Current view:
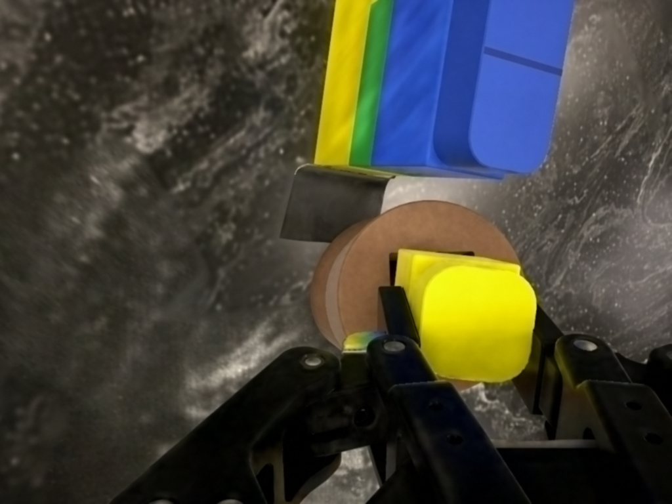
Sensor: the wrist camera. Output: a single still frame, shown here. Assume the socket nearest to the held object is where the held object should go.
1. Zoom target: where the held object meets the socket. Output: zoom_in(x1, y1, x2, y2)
zoom_in(360, 200, 580, 420)
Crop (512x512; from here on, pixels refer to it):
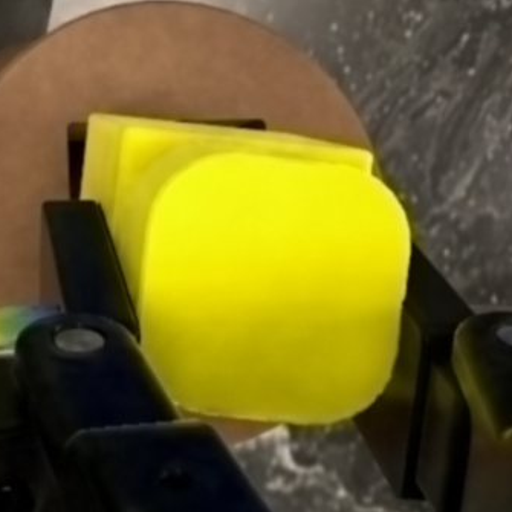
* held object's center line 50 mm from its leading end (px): (260, 281)
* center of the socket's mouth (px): (171, 222)

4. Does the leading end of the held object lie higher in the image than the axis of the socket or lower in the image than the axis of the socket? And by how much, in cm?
lower, 0.03 cm
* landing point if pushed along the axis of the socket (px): (169, 224)

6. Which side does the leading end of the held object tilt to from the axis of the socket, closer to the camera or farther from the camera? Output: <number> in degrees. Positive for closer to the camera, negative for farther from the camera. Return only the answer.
-7
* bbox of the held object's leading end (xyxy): [67, 112, 292, 334]

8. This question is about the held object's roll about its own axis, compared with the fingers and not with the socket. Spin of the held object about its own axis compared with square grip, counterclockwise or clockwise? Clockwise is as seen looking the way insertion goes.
clockwise
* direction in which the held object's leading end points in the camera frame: [0.00, -0.05, 1.00]

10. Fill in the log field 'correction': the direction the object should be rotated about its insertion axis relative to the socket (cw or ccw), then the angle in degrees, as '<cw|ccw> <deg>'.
ccw 7
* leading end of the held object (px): (179, 224)

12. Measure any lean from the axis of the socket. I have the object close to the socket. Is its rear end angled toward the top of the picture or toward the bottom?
Bottom

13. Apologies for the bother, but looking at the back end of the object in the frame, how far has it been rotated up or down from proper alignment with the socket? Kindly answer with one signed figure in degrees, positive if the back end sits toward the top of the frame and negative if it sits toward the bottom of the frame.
-8°
